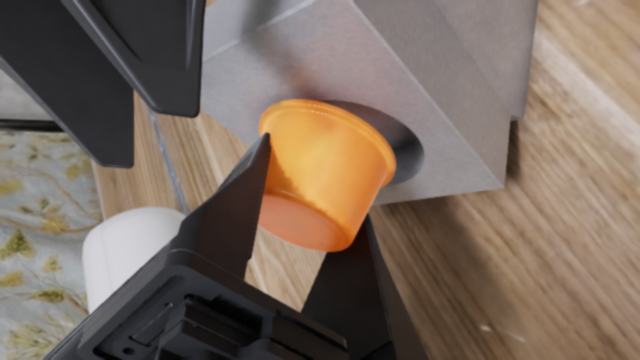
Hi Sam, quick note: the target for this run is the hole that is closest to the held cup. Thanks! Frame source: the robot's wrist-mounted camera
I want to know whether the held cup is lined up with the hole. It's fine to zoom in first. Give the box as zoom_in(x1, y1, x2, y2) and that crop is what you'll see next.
zoom_in(210, 50, 510, 350)
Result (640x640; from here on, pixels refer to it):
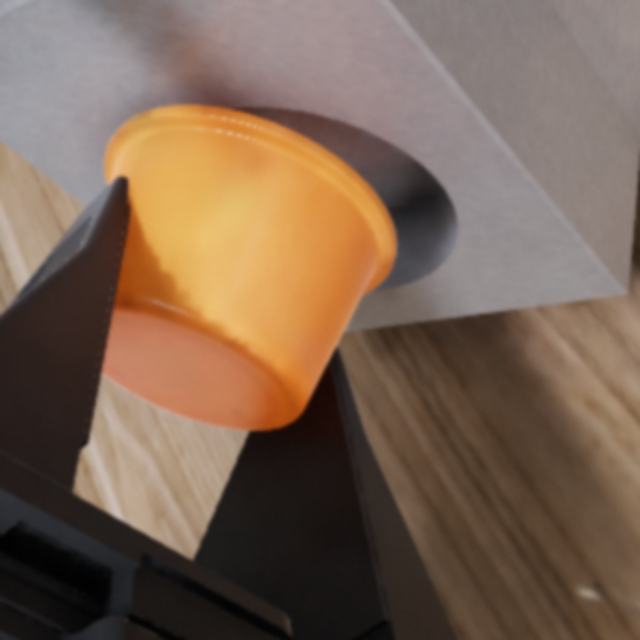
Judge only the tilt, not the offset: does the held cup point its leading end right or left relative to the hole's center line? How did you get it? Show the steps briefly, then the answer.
Leading end at (248, 209)
30 mm back along its center line: (195, 333)
If it were straight, that would be at (209, 338)
The difference has a component of 15.2 px left
At about 5.25 px/mm, that's 15.2 / 5.25 = 2.9 mm
Its rear end leans asin(2.9 / 30) = 6° that way, so its leading end points right
=> right
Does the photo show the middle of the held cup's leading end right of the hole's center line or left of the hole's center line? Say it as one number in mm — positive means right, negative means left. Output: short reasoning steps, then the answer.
Leading end at (248, 209), hole at (299, 210)
Gap along the axis ≈ 4.2 mm
Pushed straight in, it lands at (253, 192)
Its miss has a component of 48.3 px left
Scale that way ≈ 4.85 px/mm
Offset = 48.3 / 4.85 = 10.0 mm
=> -10.0
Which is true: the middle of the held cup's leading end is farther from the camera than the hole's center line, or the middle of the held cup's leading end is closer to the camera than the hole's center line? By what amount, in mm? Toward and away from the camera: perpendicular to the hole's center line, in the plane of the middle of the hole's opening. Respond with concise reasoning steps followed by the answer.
Leading end at (248, 209), hole at (299, 210)
Gap along the axis ≈ 4.2 mm
Pushed straight in, it lands at (253, 192)
Its miss has a component of 4.2 px closer to the camera
Scale that way ≈ 2.6 px/mm
Offset = 4.2 / 2.6 = 1.6 mm
=> closer, 1.6 mm
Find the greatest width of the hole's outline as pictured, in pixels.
317 px
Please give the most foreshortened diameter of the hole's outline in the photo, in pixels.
170 px
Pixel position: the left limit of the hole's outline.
(148, 167)
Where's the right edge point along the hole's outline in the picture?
(451, 253)
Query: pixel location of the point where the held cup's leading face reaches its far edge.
(231, 278)
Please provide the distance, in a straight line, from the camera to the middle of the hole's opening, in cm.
21.3 cm
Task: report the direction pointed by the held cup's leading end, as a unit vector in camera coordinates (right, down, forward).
[0.34, -0.82, 0.46]
